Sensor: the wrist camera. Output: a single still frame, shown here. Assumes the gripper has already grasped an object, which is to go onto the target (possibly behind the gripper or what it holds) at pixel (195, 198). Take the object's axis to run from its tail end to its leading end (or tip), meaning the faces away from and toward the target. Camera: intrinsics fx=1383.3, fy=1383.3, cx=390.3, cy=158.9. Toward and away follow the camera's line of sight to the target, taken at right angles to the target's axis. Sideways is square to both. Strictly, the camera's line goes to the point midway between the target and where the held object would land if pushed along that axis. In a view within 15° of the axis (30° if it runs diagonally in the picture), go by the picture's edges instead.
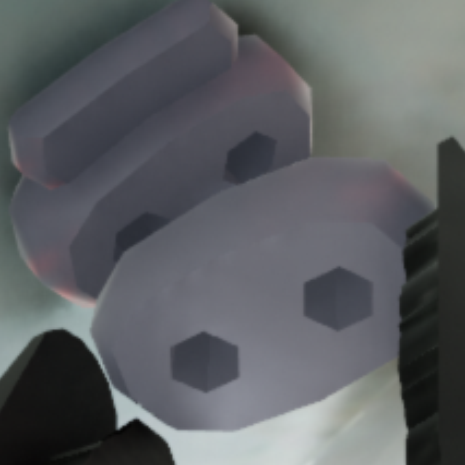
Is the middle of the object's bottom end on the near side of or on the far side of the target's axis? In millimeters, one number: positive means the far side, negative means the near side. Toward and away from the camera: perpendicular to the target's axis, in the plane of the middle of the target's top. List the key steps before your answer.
Leading end at (272, 262), target at (195, 198)
Gap along the axis ≈ 8.4 mm
Pushed straight on, it lands at (201, 189)
Its miss has a component of 3.3 px to the near side
Scale that way ≈ 9.78 px/mm
Offset = 3.3 / 9.78 = 0.3 mm
=> -0.3
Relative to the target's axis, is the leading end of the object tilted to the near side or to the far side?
Far side
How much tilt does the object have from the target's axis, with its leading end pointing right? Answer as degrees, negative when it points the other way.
+24
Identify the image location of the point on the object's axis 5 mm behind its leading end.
(271, 309)
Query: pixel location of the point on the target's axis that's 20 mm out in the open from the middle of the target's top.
(378, 388)
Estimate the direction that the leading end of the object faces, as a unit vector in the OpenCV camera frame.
[-0.06, -0.50, 0.87]
